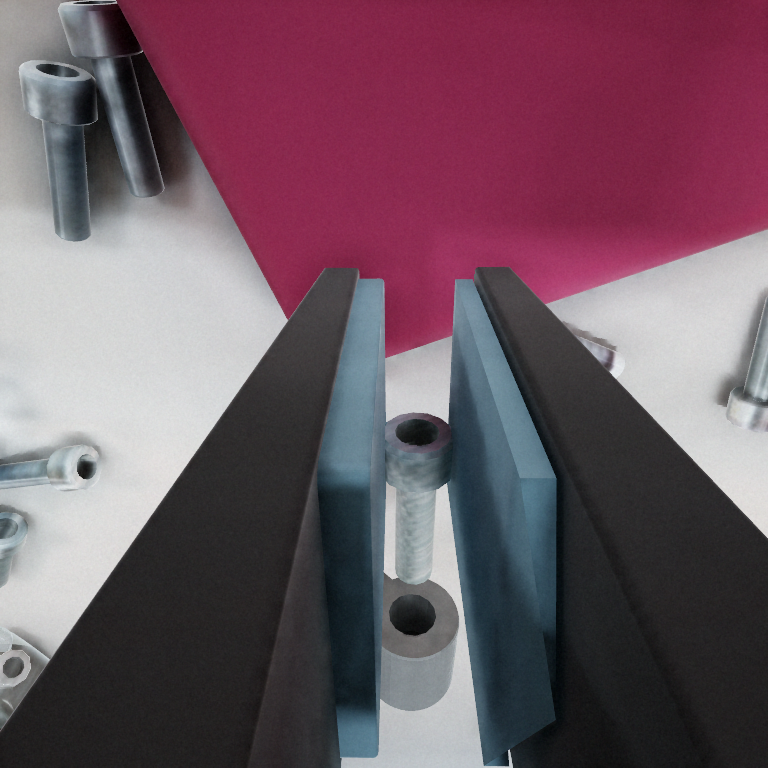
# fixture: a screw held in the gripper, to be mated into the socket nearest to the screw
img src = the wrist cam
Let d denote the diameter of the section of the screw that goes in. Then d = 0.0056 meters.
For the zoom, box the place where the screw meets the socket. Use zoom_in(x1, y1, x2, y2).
zoom_in(200, 390, 550, 740)
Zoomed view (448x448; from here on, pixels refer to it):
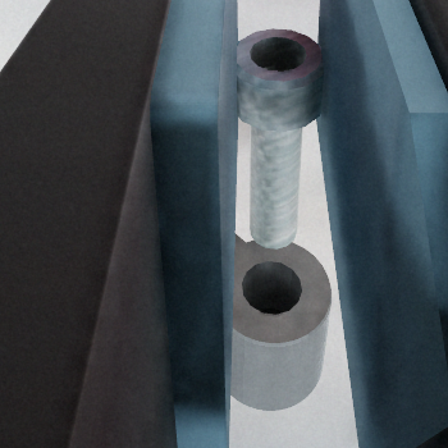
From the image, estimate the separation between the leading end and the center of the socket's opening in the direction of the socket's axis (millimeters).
17.2
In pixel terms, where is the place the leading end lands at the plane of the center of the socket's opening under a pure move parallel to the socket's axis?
[268, 320]
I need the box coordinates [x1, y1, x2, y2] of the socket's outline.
[242, 261, 301, 314]
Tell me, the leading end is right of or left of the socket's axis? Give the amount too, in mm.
0.2 mm left
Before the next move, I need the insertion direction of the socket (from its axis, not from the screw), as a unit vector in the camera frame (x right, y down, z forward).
[-0.01, 0.85, 0.53]
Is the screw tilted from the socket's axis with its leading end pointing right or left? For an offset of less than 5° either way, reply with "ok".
ok
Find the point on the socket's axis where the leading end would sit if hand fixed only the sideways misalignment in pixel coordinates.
[277, 199]
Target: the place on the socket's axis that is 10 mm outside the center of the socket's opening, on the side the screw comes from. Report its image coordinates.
[274, 238]
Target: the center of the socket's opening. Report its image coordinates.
[271, 286]
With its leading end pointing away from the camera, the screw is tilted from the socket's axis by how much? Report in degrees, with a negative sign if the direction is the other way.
0
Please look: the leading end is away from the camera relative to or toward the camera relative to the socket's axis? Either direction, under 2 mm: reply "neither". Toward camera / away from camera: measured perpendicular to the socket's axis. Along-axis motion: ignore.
toward
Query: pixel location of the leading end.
[273, 231]
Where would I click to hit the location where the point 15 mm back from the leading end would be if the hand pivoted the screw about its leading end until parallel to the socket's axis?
[278, 137]
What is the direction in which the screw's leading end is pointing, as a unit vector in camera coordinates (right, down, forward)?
[0.01, 0.85, 0.53]
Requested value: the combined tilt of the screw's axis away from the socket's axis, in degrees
1
